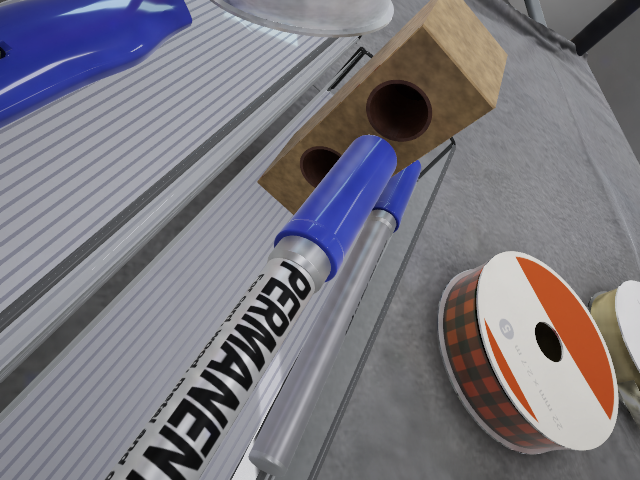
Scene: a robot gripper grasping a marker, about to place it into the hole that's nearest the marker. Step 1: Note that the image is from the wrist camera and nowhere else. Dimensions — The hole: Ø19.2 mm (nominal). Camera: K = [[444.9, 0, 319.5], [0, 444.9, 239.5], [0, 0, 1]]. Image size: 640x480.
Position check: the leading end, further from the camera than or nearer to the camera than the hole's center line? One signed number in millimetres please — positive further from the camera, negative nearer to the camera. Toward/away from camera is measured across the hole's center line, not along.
+7
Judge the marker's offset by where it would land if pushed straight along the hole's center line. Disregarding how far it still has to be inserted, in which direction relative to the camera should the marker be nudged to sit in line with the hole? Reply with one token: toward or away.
toward
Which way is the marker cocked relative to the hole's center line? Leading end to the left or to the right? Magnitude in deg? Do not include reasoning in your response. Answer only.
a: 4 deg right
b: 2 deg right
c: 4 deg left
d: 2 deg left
a
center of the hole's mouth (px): (398,112)
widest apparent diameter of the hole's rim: 59 px
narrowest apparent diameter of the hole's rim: 53 px
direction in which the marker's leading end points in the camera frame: [0.43, -0.64, 0.64]
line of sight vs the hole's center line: 31 deg
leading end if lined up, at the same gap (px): (383,141)
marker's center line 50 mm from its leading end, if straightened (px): (312,273)
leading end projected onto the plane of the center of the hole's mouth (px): (388,127)
